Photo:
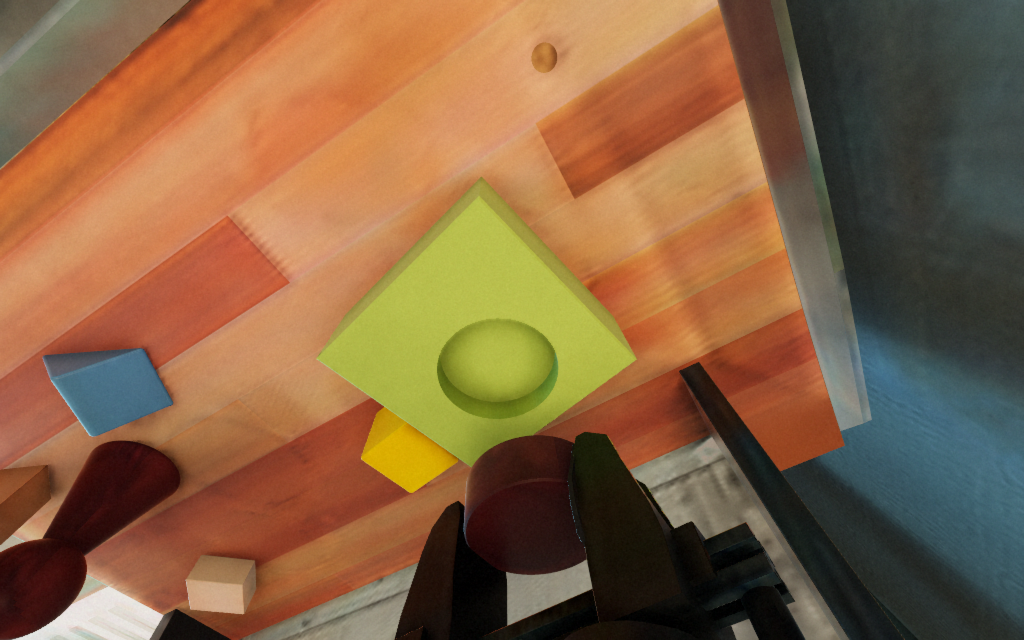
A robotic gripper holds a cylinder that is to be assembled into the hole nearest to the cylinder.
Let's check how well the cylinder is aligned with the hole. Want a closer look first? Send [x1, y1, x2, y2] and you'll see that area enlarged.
[330, 260, 710, 640]
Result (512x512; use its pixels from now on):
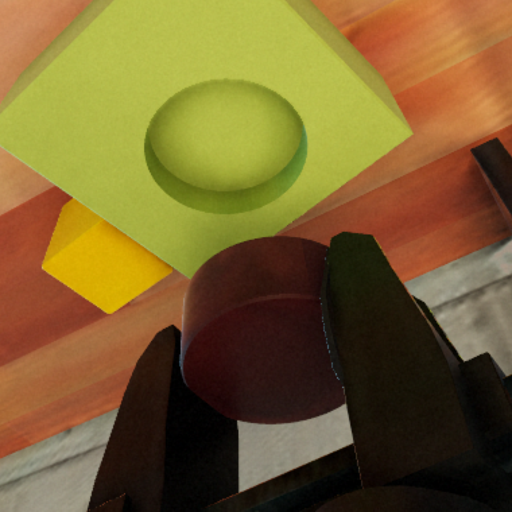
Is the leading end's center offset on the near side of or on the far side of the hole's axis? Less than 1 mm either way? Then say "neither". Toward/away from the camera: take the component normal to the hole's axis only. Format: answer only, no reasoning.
far side
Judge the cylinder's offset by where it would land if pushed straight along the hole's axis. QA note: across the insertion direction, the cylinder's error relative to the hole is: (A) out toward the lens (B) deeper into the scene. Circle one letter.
B
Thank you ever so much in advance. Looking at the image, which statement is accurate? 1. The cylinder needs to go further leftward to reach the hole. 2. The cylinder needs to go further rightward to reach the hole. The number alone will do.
1
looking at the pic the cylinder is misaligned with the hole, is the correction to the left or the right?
to the left
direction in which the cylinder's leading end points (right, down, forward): [-0.05, -0.47, 0.88]
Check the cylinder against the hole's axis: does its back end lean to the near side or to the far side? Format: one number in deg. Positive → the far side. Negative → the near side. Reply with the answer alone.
0
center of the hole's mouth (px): (226, 150)
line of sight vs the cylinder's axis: 50°
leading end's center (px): (273, 300)
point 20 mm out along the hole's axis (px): (227, 201)
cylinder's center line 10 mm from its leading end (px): (277, 338)
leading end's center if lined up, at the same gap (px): (228, 233)
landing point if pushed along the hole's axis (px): (263, 212)
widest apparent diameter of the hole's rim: 163 px
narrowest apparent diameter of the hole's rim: 135 px
